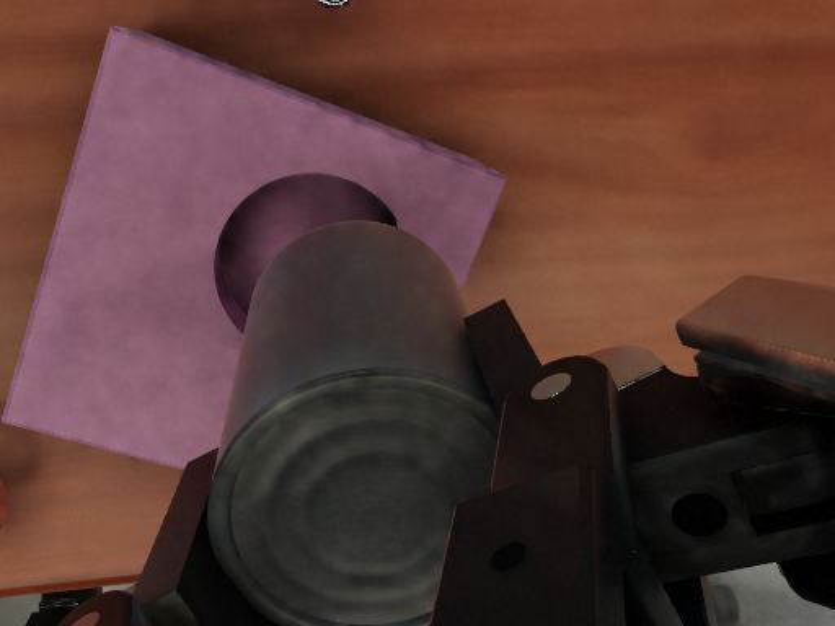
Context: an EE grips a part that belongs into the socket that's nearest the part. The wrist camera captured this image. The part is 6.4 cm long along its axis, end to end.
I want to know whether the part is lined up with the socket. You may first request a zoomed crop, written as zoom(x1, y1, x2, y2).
zoom(100, 50, 590, 540)
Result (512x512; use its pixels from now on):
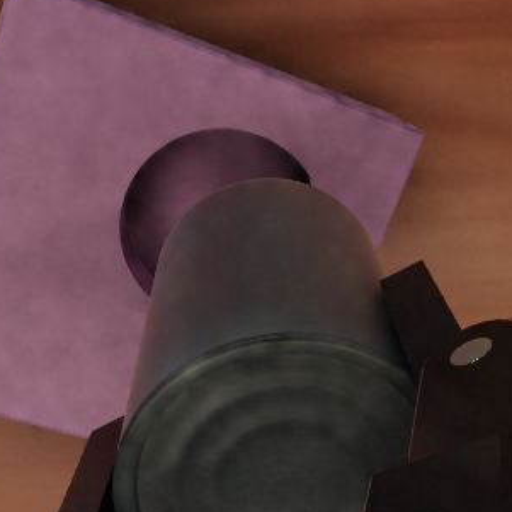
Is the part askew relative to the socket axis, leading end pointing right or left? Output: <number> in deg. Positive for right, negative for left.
3
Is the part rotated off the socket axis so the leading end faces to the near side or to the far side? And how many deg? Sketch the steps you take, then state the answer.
If it were straight, the part would be seen about 18° from end-on
It's seen about 24° from end-on
Its back end leans 24 - 18 = 6° to the far side, so its leading end points to the near side
Answer: 6 deg to the near side
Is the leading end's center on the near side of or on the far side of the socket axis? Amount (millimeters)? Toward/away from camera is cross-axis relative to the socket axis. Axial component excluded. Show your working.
Leading end at [268, 284], socket at [223, 230]
Gap along the axis ≈ 24.6 mm
Pushed straight in, it lands at [260, 250]
Its miss has a component of 25.4 px to the far side
Scale that way ≈ 4.47 px/mm
Offset = 25.4 / 4.47 = 5.7 mm
Answer: 5.7 mm to the far side
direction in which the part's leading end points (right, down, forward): [-0.11, -0.39, 0.91]
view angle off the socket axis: 14 deg
